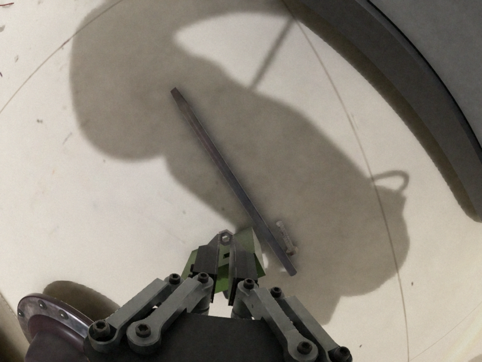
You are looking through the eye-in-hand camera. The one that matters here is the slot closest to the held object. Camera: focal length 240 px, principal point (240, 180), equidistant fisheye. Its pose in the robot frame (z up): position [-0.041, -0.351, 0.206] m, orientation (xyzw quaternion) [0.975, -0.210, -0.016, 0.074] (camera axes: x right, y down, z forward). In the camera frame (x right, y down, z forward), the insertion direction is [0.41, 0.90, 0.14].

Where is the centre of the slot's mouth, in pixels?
(232, 252)
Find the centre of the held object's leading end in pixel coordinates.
(228, 243)
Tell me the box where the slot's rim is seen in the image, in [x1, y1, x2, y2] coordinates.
[222, 246, 242, 259]
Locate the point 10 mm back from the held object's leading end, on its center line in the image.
(223, 232)
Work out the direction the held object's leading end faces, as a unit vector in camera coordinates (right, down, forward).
[0.37, 0.89, 0.25]
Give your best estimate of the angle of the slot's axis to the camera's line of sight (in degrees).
67
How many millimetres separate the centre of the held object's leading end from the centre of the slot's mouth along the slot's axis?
9 mm
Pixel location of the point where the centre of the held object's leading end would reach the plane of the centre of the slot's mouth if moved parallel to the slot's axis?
(233, 253)
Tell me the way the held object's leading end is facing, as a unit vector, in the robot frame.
[-0.04, -0.99, -0.11]
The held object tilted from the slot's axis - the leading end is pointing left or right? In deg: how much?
1° left
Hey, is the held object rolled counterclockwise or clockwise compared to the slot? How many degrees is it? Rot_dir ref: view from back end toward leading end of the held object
Hard to tell from this view: probably between 7° clockwise and 21° counterclockwise. A closer look or another angle would help.
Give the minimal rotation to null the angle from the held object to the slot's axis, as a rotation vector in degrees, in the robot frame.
[-6, 0, 2]
